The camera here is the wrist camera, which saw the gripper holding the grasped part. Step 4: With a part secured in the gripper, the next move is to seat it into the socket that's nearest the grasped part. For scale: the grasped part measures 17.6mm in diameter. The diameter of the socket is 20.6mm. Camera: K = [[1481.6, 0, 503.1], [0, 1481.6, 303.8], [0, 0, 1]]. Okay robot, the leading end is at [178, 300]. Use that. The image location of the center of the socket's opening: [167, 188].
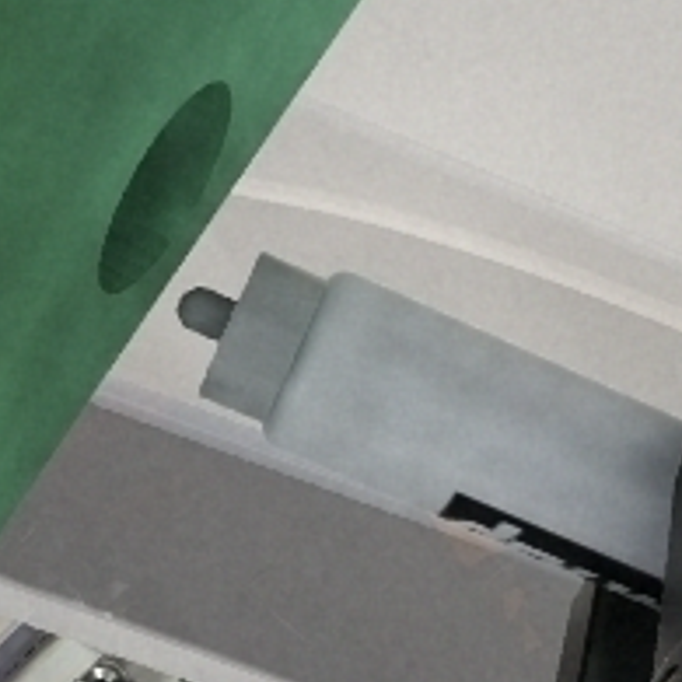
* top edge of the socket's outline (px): [227, 84]
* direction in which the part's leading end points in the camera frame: [-0.90, -0.41, -0.14]
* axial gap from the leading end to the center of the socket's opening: 3.6 mm
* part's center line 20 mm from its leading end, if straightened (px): [371, 407]
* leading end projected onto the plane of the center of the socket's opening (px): [144, 281]
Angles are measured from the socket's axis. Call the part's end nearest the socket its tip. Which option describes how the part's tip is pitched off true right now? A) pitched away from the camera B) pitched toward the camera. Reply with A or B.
B
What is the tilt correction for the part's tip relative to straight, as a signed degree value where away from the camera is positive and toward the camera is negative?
+11°
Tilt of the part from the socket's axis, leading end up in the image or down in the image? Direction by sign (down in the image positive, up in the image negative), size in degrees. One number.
5
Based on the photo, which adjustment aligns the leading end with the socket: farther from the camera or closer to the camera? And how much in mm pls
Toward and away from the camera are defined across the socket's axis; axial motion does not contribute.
8.2 mm closer
